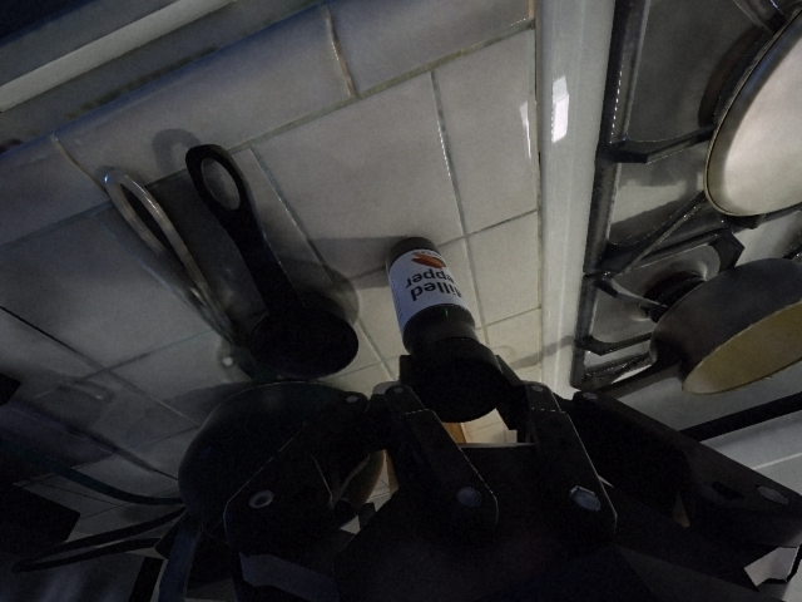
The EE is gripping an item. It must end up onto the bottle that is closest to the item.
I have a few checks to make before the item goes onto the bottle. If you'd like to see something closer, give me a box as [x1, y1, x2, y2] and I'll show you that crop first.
[380, 310, 520, 450]
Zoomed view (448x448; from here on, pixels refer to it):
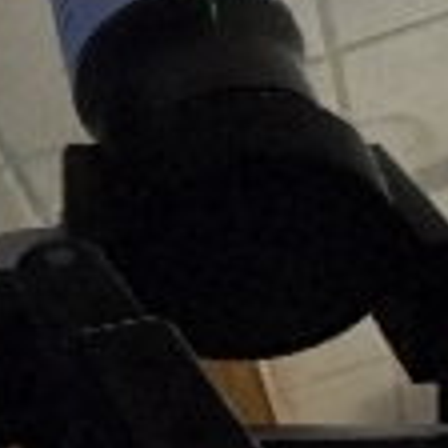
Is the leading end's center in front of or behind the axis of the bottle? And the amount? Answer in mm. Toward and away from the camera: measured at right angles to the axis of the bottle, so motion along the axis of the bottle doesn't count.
In front, 5 mm
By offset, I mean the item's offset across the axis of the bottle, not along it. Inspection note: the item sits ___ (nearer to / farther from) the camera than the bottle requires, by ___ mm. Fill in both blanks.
Nearer to, 5 mm
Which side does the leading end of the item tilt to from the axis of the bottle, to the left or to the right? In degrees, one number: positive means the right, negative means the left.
5.8
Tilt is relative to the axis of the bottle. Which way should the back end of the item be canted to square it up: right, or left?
It should be canted right.
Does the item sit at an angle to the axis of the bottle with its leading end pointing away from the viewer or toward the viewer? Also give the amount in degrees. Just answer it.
Away, 10.6 degrees
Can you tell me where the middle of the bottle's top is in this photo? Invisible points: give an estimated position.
[221, 166]
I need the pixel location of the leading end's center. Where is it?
[237, 200]
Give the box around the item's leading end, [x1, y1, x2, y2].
[97, 90, 378, 294]
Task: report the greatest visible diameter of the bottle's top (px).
234 px
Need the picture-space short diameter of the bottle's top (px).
140 px
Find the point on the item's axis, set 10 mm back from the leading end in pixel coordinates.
[248, 248]
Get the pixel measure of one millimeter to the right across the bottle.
5.9
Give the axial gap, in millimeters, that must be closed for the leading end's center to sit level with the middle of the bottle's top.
11 mm
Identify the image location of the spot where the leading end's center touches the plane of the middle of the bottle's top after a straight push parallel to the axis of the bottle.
[218, 148]
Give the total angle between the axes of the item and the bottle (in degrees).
12.0 degrees
